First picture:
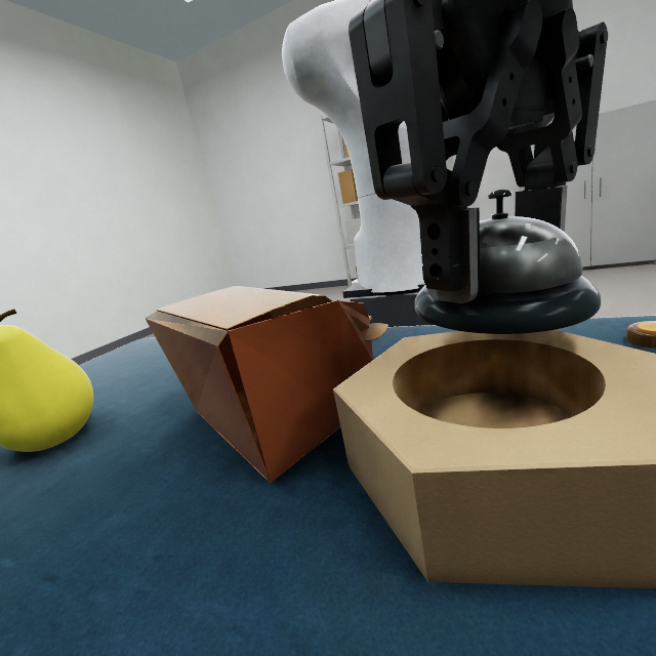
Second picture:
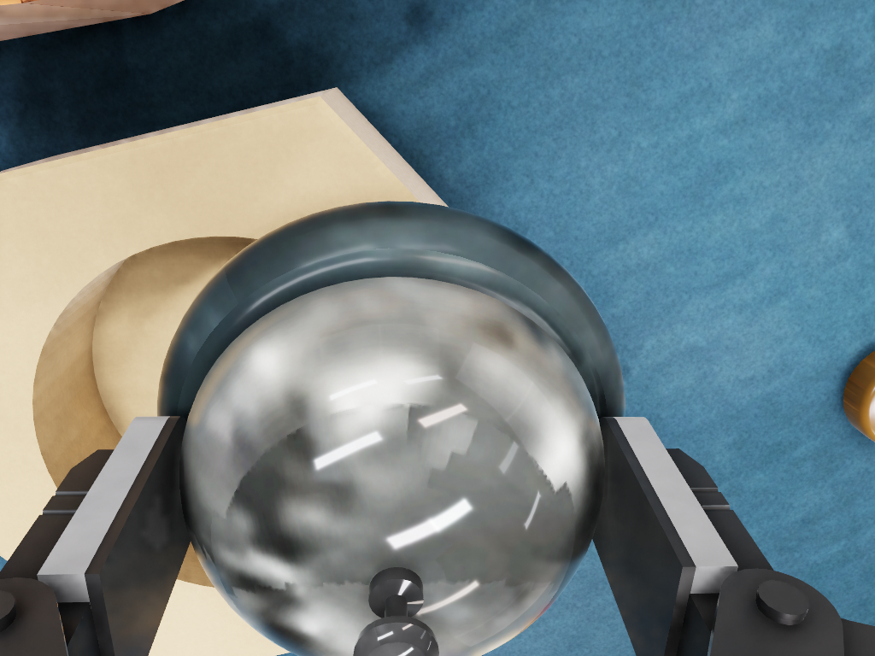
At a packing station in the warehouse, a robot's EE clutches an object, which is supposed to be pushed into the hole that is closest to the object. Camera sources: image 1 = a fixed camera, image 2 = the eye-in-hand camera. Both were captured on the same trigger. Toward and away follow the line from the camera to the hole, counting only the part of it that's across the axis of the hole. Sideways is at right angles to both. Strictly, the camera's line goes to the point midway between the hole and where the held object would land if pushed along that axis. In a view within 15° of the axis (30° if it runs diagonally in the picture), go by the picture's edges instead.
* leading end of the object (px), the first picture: [498, 302]
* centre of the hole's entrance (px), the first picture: [487, 374]
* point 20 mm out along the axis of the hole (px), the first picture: [484, 331]
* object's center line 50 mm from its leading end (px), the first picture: [499, 197]
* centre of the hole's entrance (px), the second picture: [238, 429]
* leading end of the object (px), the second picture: [395, 422]
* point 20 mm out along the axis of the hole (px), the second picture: [217, 479]
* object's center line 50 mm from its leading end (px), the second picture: [397, 643]
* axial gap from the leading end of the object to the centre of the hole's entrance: 22.1 mm
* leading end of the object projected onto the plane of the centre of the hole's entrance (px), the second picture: [395, 373]
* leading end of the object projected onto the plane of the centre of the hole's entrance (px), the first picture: [501, 344]
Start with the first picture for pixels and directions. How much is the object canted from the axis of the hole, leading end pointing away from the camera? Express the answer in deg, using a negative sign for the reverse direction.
2
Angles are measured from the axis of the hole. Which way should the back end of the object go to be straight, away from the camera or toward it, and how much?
Away from the camera, 2 degrees.
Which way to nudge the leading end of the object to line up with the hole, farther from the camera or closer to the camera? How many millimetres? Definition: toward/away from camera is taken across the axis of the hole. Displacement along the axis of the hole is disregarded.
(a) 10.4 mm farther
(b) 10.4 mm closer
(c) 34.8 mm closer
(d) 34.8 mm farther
c
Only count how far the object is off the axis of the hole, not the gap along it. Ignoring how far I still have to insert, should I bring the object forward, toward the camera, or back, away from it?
I should bring it forward.
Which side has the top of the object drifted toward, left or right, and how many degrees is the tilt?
Right, 3°
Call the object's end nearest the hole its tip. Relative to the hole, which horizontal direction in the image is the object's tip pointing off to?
Left
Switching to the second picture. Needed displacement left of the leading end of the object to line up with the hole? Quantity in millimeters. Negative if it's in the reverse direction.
29.4
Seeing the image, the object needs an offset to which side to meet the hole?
The left
